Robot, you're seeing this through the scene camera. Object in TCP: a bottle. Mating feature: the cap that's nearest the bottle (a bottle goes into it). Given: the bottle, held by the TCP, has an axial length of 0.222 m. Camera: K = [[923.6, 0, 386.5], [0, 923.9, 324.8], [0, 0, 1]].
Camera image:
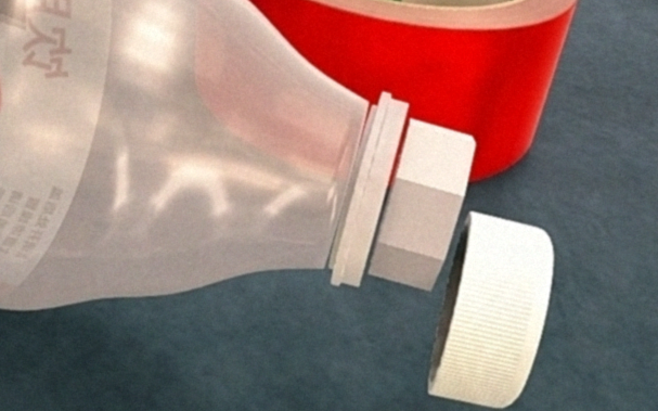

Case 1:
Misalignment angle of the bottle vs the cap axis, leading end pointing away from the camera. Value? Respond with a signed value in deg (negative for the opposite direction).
2

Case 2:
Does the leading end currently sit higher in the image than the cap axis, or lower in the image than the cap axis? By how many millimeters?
Higher, 14.7 mm

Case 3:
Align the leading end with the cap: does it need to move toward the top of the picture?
No

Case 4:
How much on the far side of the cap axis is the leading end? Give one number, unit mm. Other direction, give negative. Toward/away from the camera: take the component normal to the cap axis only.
-5.3

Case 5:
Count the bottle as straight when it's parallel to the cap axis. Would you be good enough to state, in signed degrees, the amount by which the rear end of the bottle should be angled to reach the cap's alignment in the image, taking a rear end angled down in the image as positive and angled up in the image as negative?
+3°

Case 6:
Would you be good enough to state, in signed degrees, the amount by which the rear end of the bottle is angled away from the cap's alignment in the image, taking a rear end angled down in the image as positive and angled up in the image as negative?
-3°
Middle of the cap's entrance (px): (449, 303)
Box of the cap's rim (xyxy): [430, 222, 468, 382]
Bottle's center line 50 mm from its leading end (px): (153, 130)
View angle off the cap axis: 86°
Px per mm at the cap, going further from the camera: 0.5
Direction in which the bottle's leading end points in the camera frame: [0.96, 0.26, 0.05]
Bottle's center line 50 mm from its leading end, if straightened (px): (152, 146)
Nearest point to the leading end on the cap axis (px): (431, 299)
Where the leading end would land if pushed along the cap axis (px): (471, 217)
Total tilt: 3°
